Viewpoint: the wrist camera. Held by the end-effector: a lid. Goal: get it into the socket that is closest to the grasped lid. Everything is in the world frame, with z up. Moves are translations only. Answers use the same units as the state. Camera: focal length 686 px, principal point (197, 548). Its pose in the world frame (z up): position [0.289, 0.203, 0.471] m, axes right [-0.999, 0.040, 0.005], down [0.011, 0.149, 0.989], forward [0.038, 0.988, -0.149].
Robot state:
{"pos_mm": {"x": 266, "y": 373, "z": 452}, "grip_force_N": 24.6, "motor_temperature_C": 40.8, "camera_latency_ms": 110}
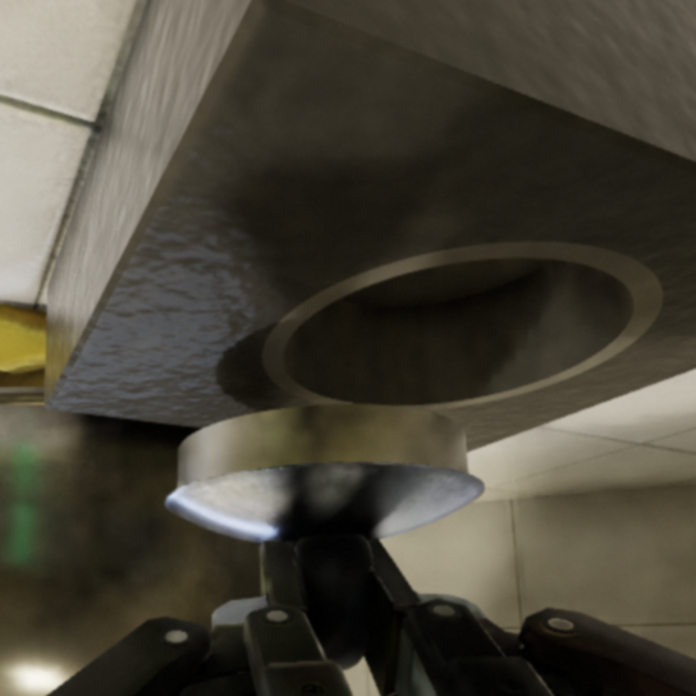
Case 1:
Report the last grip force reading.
24.6 N
